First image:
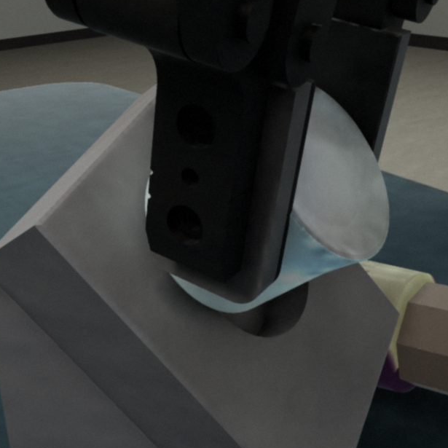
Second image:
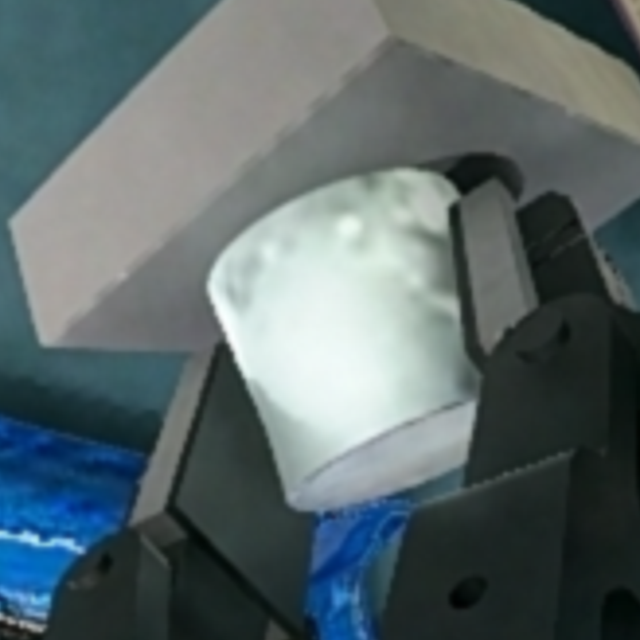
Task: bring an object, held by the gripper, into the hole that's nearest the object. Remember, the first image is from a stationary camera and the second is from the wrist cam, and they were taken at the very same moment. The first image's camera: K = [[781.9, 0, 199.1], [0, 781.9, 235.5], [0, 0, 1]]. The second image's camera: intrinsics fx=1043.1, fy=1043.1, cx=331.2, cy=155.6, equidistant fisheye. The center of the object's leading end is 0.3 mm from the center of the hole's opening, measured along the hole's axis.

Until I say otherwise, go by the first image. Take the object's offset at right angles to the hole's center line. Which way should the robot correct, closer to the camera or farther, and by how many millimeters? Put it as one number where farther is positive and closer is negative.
+8 mm
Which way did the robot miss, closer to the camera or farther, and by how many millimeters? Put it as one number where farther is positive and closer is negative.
-8 mm
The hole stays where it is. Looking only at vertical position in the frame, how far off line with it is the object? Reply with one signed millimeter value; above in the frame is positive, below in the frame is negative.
+7 mm
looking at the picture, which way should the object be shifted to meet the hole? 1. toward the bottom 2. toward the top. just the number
1
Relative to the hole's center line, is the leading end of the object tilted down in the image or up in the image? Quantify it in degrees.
1° down
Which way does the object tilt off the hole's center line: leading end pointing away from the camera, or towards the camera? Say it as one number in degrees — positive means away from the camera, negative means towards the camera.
-1
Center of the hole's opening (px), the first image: [250, 251]
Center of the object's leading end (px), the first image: [212, 229]
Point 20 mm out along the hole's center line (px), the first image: [325, 216]
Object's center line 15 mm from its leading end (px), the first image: [267, 200]
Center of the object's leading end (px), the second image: [334, 246]
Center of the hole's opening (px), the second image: [404, 232]
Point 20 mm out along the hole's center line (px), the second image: [463, 363]
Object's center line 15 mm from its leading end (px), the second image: [378, 347]
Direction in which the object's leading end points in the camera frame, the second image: [-0.36, -0.80, 0.48]
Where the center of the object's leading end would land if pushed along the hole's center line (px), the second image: [333, 243]
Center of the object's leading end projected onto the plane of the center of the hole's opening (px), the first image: [211, 230]
